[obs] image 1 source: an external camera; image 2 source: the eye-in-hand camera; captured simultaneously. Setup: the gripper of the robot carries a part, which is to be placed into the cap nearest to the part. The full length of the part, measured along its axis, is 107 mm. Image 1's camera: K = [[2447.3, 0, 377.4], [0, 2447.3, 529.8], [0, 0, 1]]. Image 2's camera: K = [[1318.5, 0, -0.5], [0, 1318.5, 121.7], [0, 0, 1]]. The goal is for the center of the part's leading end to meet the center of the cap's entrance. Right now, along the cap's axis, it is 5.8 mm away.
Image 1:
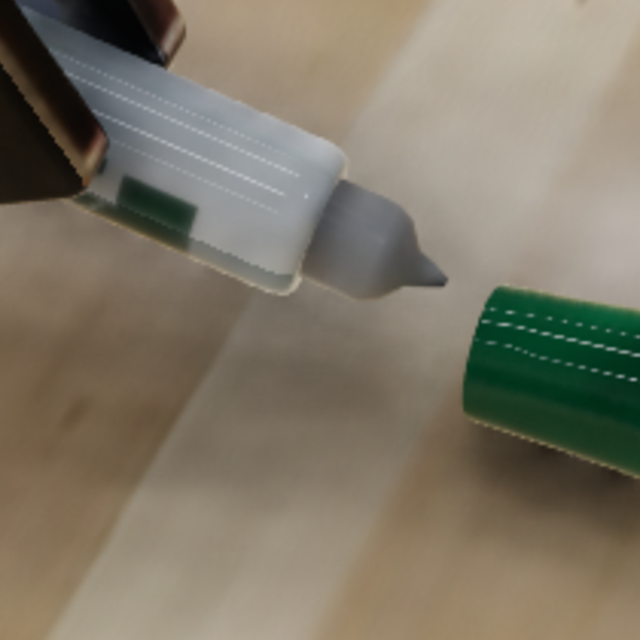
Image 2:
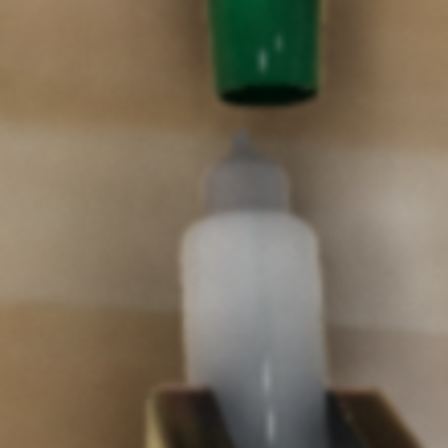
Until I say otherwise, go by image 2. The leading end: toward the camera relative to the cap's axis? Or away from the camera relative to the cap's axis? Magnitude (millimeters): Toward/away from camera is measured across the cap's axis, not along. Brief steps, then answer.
Image 2: leading end at (240, 130), cap at (267, 95)
Image 1: leading end at (446, 283), cap at (483, 350)
Let g be the gap along the axis, d the offset away from image 2's camera, and s the offset to the right in image 2
s ≈ -3.8 mm
In image 2 it looks 4.6 mm out along the axis: 0.97 g + 0.22 d = 4.6
In image 1 it looks -6.1 mm across the axis (down is positive): 0.75 d + 0.66 s = -6.1
Solving: g = 5.8 mm, d = -4.8 mm
Final answer: toward, 4.8 mm

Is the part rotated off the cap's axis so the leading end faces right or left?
left

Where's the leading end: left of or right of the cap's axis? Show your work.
Leading end at (240, 130), cap at (267, 95)
Gap along the axis ≈ 5.8 mm
Pushed straight in, it lands at (239, 88)
Its miss has a component of 27.8 px left
Scale that way ≈ 7.24 px/mm
Offset = 27.8 / 7.24 = 3.8 mm
Final answer: left

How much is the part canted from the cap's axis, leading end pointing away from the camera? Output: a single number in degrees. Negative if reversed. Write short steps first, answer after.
If it were straight, the part would be seen about 78° from end-on
It's seen about 64° from end-on
Its back end leans 78 - 64 = 14° toward the camera, so its leading end points away from the camera
Final answer: +14
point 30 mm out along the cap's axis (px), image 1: (228, 283)
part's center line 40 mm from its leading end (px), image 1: (111, 134)
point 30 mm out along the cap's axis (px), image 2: (273, 308)
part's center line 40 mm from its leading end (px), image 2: (259, 418)
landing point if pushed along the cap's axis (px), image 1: (497, 296)

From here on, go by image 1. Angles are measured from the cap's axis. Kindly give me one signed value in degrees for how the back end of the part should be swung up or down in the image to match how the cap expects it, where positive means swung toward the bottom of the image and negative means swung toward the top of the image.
+9°
